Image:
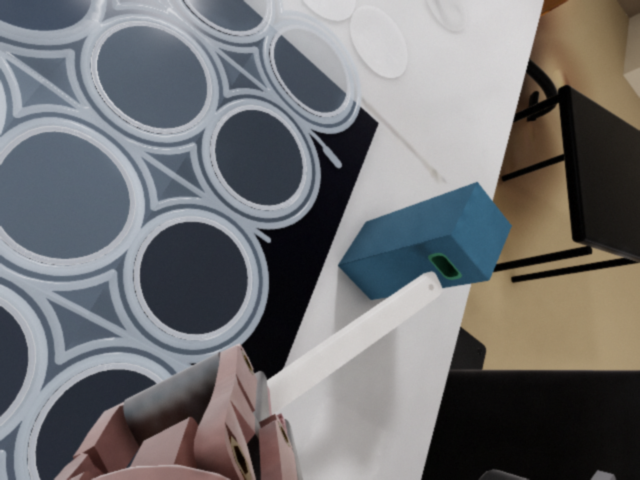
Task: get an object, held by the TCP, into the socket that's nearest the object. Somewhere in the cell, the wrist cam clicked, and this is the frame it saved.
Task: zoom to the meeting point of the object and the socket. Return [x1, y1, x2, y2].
[370, 230, 510, 370]
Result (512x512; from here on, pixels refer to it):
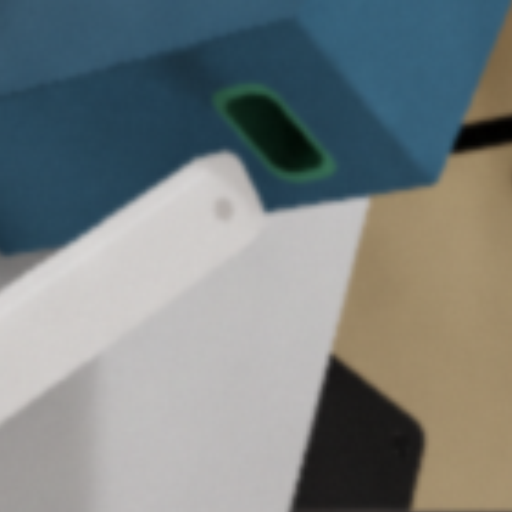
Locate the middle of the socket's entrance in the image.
(273, 133)
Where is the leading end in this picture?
(244, 186)
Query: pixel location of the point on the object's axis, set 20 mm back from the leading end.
(137, 260)
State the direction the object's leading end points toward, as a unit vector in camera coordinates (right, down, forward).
[0.76, -0.41, 0.50]
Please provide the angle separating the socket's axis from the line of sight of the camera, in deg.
53
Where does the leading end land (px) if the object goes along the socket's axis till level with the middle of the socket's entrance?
(270, 131)
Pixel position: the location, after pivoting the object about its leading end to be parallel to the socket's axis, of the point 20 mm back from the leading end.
(184, 309)
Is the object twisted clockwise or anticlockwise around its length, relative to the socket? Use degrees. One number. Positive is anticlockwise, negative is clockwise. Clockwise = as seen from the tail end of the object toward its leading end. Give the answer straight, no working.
1
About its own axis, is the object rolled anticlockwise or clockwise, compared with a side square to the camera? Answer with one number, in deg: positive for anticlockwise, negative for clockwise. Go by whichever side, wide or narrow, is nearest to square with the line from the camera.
-19
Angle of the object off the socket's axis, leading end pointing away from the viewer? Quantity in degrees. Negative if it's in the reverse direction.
8
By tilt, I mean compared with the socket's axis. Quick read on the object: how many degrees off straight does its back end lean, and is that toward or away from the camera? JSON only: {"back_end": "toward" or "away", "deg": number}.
{"back_end": "toward", "deg": 8}
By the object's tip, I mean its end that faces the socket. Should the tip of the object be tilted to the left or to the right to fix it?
The tip should be tilted to the left.
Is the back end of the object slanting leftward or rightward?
It slants leftward.
